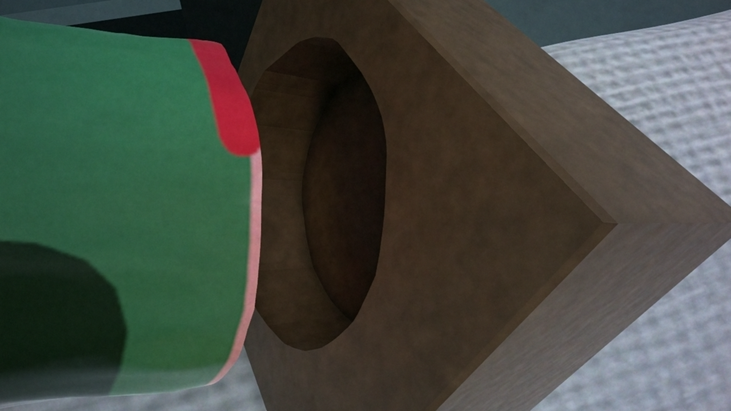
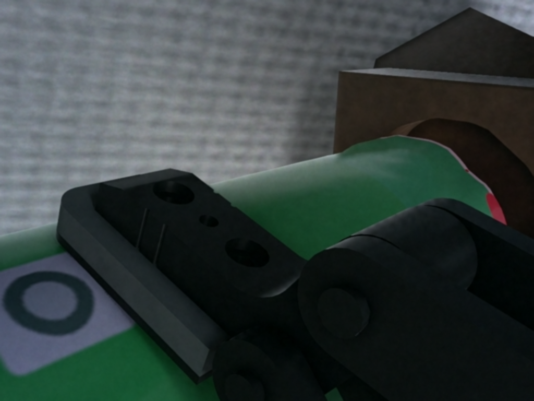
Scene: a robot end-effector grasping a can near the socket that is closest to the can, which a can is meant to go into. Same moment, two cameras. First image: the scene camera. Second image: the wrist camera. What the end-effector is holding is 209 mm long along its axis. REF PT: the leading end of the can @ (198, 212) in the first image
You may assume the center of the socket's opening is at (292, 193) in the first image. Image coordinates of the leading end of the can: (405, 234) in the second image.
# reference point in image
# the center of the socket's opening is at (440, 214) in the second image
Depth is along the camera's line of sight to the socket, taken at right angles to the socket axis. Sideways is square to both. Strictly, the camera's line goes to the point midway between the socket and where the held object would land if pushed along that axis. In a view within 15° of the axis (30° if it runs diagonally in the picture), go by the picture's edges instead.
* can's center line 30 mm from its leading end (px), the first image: (37, 212)
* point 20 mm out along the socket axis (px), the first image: (213, 190)
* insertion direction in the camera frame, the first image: [0.80, 0.02, 0.60]
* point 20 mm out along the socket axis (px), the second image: (419, 227)
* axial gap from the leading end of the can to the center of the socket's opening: 23.1 mm
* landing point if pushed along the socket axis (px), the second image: (430, 219)
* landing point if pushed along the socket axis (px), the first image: (291, 212)
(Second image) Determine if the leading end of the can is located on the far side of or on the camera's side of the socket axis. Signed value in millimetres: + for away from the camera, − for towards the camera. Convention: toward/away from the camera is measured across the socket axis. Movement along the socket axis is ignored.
4.8
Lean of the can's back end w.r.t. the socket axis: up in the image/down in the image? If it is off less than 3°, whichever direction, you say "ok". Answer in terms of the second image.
ok
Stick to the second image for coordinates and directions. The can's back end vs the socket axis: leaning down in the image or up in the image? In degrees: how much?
up, 1°
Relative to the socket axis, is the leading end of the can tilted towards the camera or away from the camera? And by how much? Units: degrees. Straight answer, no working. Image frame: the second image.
towards, 1°
